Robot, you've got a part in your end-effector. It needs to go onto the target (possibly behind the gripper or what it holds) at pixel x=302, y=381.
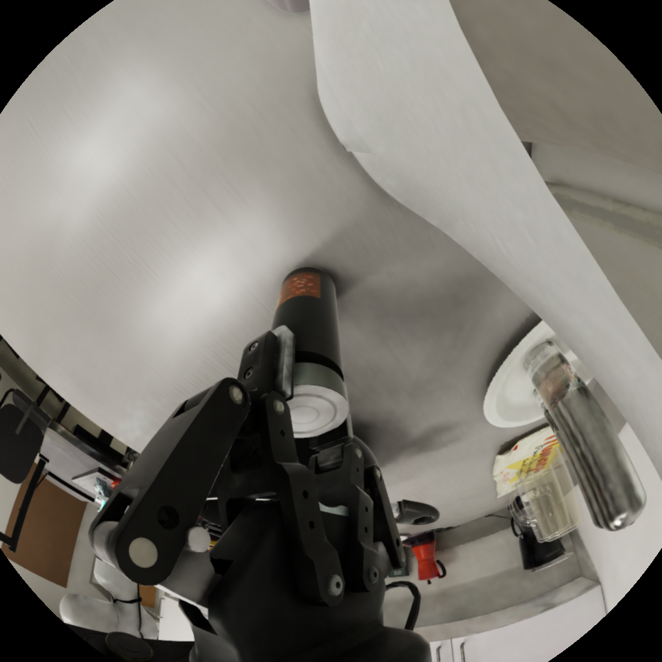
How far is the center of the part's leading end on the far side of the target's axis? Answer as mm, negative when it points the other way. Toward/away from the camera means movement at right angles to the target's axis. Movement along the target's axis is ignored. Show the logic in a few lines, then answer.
Leading end at (301, 392), target at (302, 381)
Gap along the axis ≈ 6.7 mm
Pushed straight on, it lands at (301, 382)
Its miss has a component of 0.2 px farther from the camera
Scale that way ≈ 1.37 px/mm
Offset = 0.2 / 1.37 = 0.1 mm
Answer: 0.1

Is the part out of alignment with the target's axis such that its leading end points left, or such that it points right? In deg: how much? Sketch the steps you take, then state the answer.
Leading end at (301, 392)
10 mm back along its center line: (302, 410)
If it were straight, that would be at (300, 410)
The difference has a component of 2.1 px right
At about 2.27 px/mm, that's 2.1 / 2.27 = 0.9 mm
Its back end leans asin(0.9 / 10) = 5° that way, so its leading end points left
Answer: left, 5°

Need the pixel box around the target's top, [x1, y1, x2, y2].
[261, 351, 343, 406]

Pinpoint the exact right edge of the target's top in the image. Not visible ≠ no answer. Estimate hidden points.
(343, 383)

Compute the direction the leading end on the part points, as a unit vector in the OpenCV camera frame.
[-0.12, -0.62, 0.77]

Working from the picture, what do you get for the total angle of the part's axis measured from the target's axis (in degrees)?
5°
